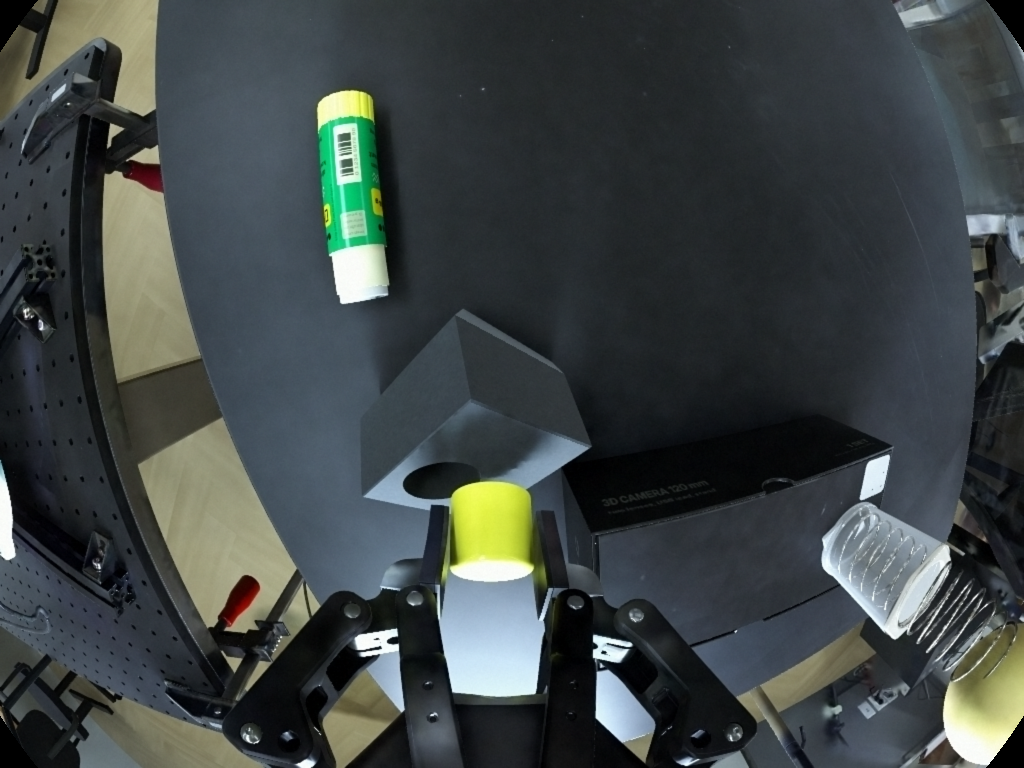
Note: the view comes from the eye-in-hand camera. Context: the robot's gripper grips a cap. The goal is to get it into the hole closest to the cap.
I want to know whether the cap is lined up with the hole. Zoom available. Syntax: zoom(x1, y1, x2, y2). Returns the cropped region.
zoom(330, 300, 630, 600)
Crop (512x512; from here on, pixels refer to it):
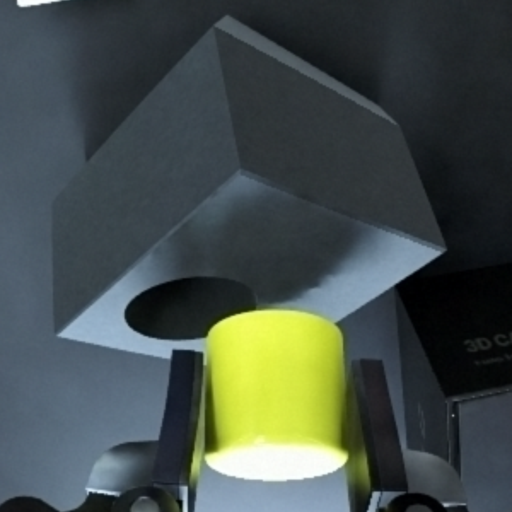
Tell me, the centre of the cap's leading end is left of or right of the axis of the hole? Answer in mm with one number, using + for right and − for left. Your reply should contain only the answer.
18
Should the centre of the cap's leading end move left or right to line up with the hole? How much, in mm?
left, 18 mm
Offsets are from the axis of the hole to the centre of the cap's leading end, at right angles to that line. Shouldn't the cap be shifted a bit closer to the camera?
No
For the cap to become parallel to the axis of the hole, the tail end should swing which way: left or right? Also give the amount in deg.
right, 10 degrees
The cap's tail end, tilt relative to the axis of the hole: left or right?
left
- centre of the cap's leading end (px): [274, 340]
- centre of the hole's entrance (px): [191, 311]
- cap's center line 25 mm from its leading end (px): [276, 444]
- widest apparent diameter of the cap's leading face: 135 px
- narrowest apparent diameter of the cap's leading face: 57 px
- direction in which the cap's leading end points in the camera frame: [-0.03, -0.76, 0.65]
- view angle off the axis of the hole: 63 degrees
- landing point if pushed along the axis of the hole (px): [265, 294]
